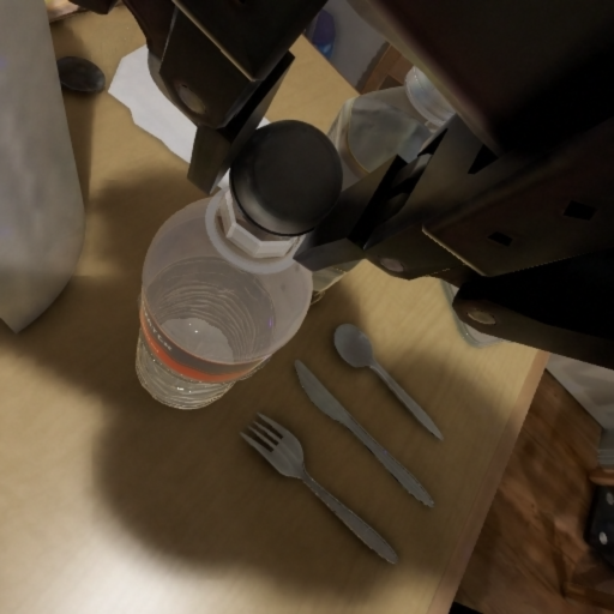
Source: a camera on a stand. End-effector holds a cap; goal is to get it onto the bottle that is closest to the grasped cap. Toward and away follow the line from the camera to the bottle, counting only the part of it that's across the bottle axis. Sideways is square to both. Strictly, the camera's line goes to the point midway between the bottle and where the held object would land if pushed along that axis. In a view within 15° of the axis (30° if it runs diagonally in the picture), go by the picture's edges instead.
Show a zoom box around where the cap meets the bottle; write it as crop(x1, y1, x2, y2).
crop(160, 130, 340, 310)
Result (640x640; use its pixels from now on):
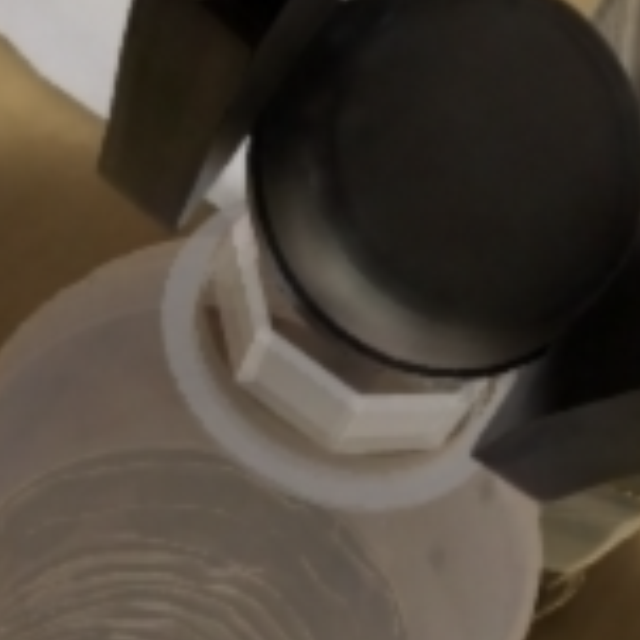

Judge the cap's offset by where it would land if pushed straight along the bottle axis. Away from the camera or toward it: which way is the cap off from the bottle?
away

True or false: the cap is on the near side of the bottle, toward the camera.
False

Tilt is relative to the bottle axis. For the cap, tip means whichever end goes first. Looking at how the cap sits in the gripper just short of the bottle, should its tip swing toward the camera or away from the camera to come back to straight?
Its tip should swing 23° toward the camera.

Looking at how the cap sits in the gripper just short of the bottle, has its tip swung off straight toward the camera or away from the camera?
Its tip has swung 23° away from the camera.
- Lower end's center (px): (440, 190)
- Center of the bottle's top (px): (382, 280)
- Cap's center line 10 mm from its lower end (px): (479, 156)
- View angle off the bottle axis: 39°
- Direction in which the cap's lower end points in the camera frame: [-0.33, -0.06, 0.94]
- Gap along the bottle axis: 7 mm
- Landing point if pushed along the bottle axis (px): (409, 245)
